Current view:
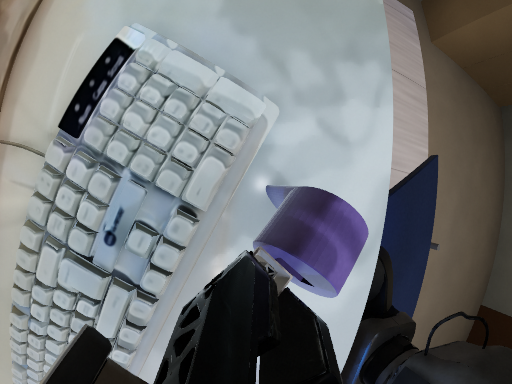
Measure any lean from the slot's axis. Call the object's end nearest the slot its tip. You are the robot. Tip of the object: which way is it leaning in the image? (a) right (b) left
a
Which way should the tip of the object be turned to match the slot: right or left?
Left
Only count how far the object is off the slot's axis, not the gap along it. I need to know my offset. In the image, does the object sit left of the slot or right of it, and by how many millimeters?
Left of it, 10.9 mm
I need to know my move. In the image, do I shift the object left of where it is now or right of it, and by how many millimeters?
Right of it, 10.9 mm
